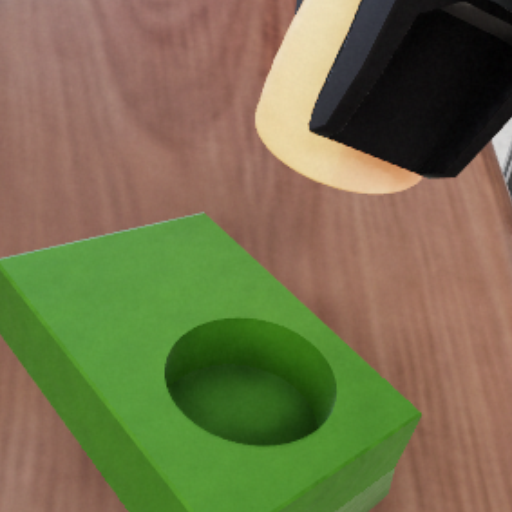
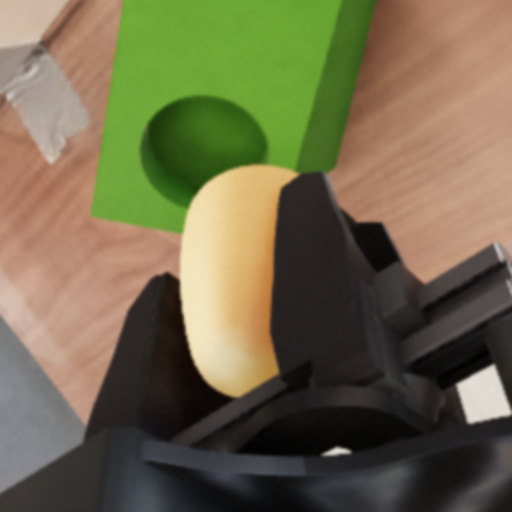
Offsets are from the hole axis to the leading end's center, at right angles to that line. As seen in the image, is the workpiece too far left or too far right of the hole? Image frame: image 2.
Too far right
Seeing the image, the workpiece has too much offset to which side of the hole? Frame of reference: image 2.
The right
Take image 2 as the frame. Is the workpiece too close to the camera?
Yes.
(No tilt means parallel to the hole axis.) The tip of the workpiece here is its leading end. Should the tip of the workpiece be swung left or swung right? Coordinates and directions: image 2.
It should be swung left.
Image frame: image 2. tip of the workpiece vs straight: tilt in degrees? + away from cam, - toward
-4°
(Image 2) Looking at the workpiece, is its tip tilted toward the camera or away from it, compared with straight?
toward
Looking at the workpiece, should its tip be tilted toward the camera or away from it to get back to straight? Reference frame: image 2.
away
